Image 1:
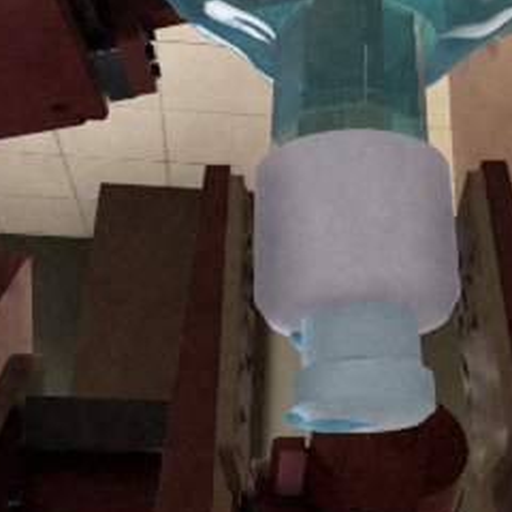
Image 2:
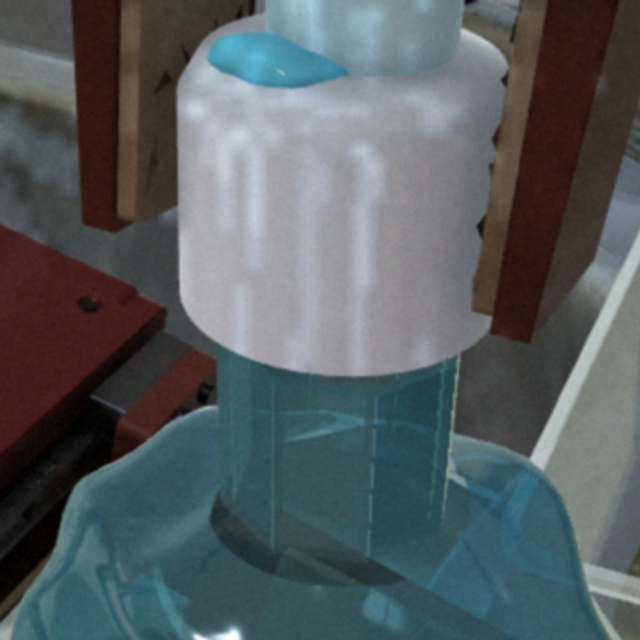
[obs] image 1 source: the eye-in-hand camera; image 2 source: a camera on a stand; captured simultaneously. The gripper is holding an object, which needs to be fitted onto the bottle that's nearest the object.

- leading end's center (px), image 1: (352, 177)
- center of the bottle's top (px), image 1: (351, 143)
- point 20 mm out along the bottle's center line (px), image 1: (352, 260)
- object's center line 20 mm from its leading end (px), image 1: (356, 298)
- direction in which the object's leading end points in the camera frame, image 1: [-0.02, -0.89, 0.46]
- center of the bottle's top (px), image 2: (342, 328)
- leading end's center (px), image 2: (339, 288)
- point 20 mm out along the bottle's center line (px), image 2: (348, 140)
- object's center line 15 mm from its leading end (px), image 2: (347, 143)
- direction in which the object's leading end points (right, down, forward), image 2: [-0.04, 0.81, 0.58]
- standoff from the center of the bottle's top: 5.4 mm
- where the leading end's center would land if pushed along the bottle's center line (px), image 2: (337, 336)
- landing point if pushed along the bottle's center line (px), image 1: (351, 147)

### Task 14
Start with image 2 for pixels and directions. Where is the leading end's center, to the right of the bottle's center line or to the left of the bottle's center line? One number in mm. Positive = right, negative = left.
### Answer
-0.5

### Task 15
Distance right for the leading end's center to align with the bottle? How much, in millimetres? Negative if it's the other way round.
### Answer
0.5

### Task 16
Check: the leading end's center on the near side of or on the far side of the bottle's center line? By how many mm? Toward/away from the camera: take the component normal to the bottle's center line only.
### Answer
1.5 mm to the near side

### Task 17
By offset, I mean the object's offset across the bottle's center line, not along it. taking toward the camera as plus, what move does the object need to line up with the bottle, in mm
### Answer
-1.5 mm

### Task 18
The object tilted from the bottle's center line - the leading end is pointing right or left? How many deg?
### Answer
1.3 deg left

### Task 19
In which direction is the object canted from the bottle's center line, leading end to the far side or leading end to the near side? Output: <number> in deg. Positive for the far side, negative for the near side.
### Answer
0.6
